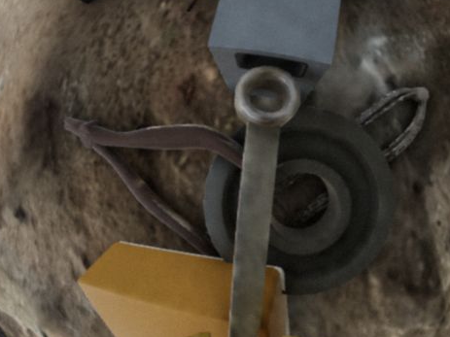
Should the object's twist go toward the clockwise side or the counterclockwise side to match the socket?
counterclockwise
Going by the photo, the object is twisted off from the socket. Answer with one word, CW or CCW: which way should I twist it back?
CCW
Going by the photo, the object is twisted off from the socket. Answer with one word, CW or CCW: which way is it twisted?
CW
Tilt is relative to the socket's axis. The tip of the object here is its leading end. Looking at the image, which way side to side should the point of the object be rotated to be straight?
Right
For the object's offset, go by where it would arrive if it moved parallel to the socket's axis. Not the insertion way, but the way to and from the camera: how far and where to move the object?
2.5 mm farther from the camera
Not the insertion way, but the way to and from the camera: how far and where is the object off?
2.5 mm too close to the camera
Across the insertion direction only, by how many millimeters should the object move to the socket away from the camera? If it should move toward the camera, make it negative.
+2.5 mm
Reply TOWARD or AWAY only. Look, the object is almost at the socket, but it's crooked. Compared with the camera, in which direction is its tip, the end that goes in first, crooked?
AWAY
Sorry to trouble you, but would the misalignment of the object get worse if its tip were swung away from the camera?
Yes
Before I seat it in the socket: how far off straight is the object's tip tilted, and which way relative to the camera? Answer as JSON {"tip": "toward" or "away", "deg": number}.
{"tip": "away", "deg": 8.5}
